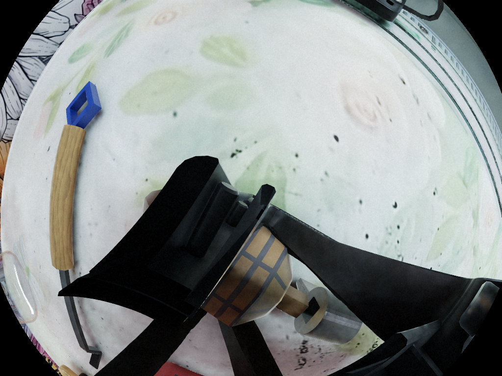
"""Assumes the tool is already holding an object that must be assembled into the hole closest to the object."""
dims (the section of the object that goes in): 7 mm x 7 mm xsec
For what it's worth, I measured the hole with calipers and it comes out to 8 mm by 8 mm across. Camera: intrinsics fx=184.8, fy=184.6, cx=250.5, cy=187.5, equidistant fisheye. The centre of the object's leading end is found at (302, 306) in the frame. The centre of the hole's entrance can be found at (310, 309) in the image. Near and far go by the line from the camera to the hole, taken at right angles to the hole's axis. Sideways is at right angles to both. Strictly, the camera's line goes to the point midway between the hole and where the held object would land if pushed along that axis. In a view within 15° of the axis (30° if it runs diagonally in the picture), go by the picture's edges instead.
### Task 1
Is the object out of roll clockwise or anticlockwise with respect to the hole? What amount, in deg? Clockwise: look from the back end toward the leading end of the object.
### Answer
Clockwise, 9°

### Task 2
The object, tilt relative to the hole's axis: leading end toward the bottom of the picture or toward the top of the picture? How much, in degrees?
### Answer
Down, 5°

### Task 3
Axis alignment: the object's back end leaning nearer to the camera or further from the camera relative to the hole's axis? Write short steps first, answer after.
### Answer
Leading end at (302, 306)
50 mm back along its center line: (186, 230)
If it were straight, that would be at (176, 236)
The difference has a component of 3.8 px further from the camera
At about 0.68 px/mm, that's 3.8 / 0.68 = 5.6 mm
Its back end leans asin(5.6 / 50) = 6° that way, so its leading end points nearer to the camera
Answer: Further

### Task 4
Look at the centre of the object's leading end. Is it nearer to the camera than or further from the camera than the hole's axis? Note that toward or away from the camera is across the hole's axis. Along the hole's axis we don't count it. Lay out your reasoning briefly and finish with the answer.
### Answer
Leading end at (302, 306), hole at (310, 309)
Gap along the axis ≈ 2.0 mm
Pushed straight in, it lands at (307, 308)
Its miss has a component of 3.3 px further from the camera
Scale that way ≈ 1.4 px/mm
Offset = 3.3 / 1.4 = 2.4 mm
Answer: Further

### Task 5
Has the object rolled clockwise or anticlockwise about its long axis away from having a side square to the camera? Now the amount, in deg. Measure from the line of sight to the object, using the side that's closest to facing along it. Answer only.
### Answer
Clockwise, 32°

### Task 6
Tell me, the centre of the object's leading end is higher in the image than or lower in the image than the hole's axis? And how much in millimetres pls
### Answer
0.0 mm

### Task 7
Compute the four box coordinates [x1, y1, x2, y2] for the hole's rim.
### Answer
[301, 295, 320, 324]

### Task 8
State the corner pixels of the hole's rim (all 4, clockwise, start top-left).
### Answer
(313, 295), (320, 307), (305, 324), (301, 311)

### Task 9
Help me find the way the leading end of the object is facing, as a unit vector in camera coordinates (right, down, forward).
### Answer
[0.83, 0.52, -0.19]

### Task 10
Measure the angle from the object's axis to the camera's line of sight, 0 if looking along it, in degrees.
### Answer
68°
